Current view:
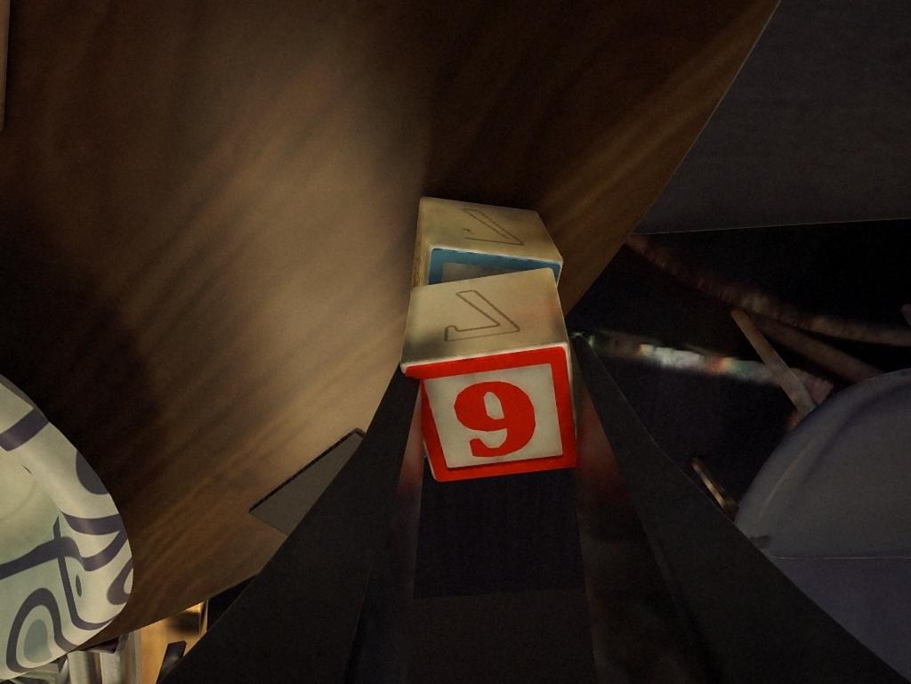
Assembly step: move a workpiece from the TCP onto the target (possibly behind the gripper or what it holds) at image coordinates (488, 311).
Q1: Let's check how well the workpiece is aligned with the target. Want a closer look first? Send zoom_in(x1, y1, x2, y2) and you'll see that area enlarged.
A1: zoom_in(380, 140, 650, 410)
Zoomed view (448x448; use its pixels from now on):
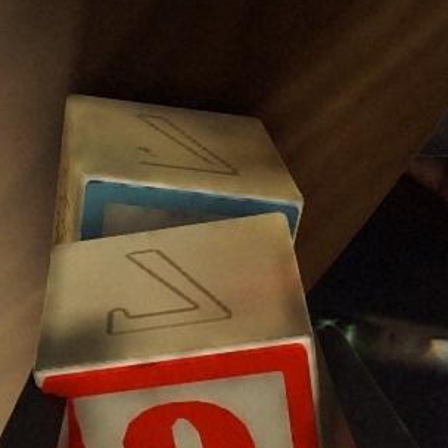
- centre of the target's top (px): [179, 285]
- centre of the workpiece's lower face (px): [185, 323]
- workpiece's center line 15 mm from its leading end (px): [188, 393]
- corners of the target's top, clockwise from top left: [87, 181], [306, 204], [260, 375], [61, 359]
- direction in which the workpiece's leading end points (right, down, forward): [0.02, -0.57, 0.82]
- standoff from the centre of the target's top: 0.55 cm
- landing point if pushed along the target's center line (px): [181, 300]
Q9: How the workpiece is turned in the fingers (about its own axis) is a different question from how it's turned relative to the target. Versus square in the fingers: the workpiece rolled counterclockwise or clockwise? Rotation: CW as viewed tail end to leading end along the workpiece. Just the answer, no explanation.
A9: counterclockwise
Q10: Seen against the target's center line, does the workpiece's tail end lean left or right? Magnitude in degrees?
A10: 5 deg left
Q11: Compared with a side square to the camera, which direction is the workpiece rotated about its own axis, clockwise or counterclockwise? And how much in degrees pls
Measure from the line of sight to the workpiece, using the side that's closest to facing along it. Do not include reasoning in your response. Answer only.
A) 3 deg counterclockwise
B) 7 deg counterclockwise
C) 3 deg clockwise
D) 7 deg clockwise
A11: B
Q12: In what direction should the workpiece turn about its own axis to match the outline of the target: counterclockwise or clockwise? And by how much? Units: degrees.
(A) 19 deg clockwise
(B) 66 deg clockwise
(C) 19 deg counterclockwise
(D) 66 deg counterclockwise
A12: A
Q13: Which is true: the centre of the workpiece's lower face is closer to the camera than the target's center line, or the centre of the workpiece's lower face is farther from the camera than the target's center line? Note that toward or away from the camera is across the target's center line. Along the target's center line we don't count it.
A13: farther
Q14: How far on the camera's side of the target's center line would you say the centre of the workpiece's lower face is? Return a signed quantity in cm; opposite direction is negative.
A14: -0.25
